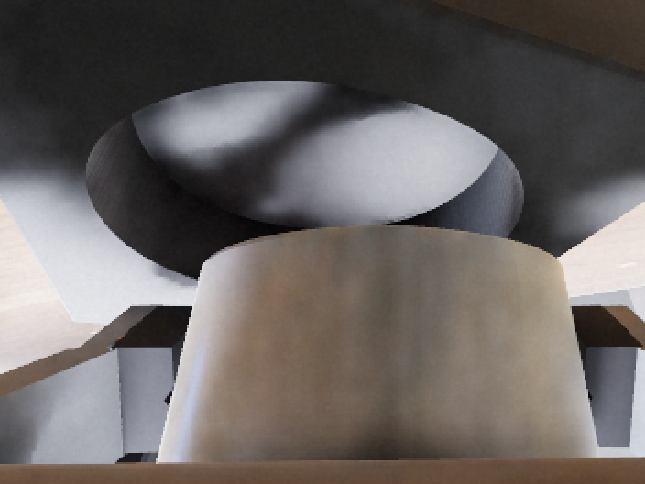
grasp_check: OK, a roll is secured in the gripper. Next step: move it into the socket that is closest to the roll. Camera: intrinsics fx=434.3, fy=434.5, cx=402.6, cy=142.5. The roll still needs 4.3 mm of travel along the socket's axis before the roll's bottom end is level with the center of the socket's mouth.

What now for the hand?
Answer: Swing the roll's rear end 7° to the near side, pivoting on its leading end. Move the roll 12.2 mm left and 15.0 mm to the near side. Then guide it straight in.
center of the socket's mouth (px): [319, 228]
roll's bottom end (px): [384, 285]
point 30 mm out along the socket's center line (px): [301, 436]
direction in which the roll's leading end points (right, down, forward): [-0.02, -0.85, 0.52]
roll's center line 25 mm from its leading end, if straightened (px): [386, 437]
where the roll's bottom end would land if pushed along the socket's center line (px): [383, 264]
